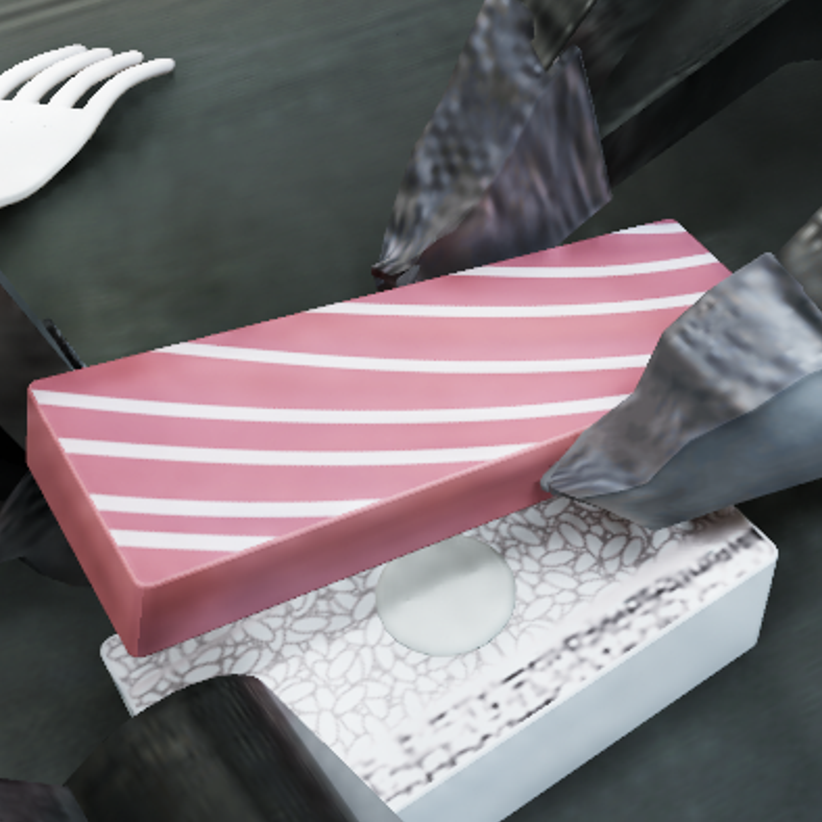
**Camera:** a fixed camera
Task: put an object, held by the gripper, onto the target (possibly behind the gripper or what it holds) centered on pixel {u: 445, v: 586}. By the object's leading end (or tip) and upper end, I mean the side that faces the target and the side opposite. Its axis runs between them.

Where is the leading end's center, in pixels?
(438, 433)
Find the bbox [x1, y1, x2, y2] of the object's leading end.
[19, 277, 779, 663]
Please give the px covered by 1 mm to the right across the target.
8.9
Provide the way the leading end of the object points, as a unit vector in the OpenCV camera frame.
[-0.22, 0.70, 0.68]
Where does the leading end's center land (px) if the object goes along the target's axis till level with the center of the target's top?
(450, 553)
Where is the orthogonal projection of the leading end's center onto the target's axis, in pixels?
(433, 468)
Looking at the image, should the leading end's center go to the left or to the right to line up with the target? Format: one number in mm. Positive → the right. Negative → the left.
-0.9
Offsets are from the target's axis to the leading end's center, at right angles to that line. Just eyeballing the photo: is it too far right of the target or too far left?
It's too far right.
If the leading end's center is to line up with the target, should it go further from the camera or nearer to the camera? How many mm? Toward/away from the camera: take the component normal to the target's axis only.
4.4 mm nearer
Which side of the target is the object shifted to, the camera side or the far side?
The far side, 4.4 mm.
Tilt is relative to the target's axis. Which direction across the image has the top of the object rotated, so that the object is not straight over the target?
Right
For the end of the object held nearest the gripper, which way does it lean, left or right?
right
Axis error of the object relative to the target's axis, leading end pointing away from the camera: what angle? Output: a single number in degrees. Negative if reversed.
-5
